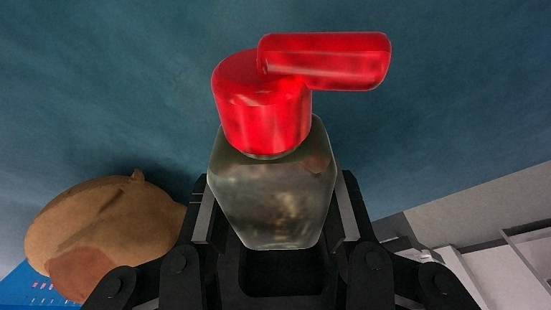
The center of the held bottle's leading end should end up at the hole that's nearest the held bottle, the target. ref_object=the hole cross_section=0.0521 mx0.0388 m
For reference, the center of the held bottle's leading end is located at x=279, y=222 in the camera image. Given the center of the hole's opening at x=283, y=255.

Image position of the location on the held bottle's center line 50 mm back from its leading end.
x=274, y=176
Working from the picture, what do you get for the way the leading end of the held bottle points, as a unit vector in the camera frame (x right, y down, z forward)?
[0.07, 0.66, 0.75]
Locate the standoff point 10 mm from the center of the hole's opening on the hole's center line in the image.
x=284, y=250
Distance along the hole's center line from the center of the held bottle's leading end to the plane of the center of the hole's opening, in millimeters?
5 mm
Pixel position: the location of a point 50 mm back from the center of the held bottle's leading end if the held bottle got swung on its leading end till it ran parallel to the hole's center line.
x=281, y=175
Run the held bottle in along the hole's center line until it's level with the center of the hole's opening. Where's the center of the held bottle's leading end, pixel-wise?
x=279, y=226
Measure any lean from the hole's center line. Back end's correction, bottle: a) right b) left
a
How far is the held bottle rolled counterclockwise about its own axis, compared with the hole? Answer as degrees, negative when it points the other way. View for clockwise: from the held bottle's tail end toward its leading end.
-2
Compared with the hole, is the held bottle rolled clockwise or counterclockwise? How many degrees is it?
clockwise, 2°
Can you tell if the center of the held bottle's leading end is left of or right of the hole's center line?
left
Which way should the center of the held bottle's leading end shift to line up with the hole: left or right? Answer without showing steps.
right
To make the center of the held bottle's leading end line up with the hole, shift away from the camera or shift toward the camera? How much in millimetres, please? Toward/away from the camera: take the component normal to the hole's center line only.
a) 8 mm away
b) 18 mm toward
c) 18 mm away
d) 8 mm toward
b
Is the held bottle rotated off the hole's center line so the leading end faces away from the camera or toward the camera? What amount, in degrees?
away, 1°
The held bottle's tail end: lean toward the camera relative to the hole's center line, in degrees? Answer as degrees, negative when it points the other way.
1
